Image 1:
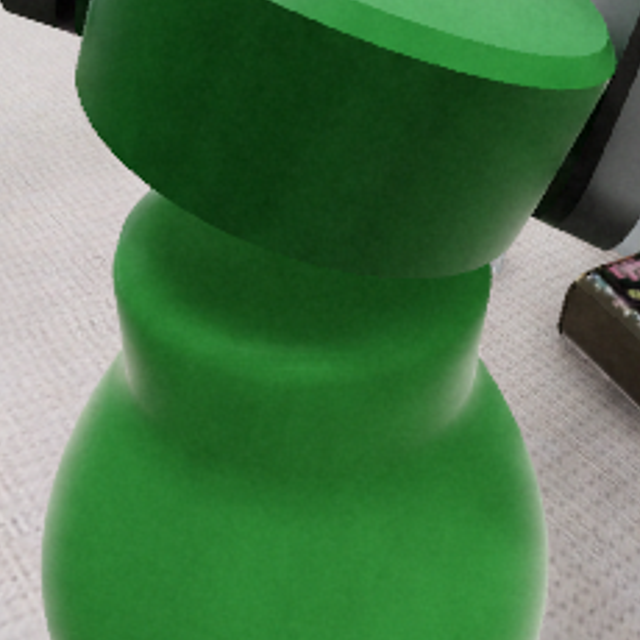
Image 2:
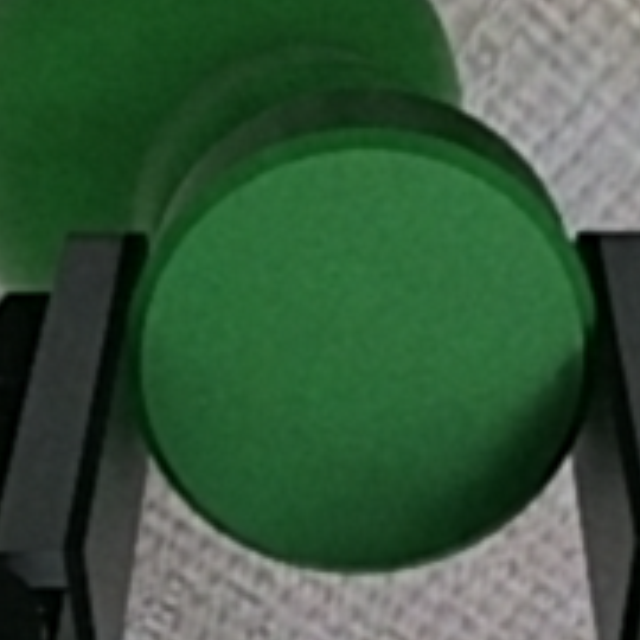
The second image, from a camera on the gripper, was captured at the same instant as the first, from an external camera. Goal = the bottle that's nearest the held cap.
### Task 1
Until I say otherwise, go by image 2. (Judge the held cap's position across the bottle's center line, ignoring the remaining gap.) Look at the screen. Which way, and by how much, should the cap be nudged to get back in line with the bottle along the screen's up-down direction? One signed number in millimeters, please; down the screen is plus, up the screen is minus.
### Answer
-3.0 mm

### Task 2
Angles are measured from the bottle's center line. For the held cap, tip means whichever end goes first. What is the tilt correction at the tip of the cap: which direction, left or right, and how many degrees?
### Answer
Left, 18°

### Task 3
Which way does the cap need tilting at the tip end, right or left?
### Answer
Left

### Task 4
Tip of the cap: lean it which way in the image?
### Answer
Left
